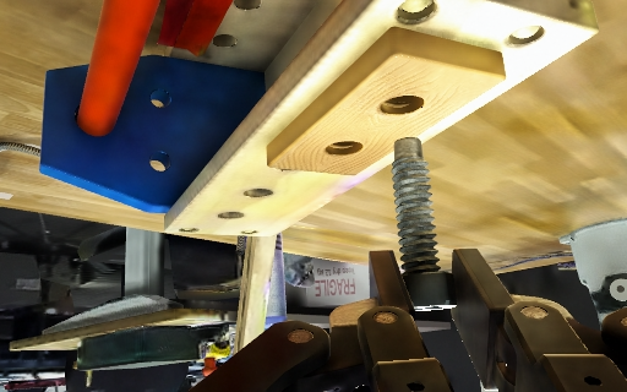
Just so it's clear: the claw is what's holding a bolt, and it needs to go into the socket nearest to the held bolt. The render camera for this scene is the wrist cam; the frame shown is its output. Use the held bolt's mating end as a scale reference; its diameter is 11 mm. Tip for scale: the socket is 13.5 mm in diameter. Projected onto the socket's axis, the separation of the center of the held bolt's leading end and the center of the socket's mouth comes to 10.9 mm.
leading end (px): (407, 140)
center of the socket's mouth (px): (402, 105)
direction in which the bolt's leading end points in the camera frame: [-0.06, -0.96, 0.26]
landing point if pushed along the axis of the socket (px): (402, 108)

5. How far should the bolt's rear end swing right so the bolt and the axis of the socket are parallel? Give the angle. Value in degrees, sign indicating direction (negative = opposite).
1.2

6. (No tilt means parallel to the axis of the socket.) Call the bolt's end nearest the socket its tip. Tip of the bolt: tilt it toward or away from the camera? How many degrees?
Away, 1.8°

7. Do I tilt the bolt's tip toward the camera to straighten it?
No.

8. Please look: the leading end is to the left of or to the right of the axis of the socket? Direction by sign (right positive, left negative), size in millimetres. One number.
0.1
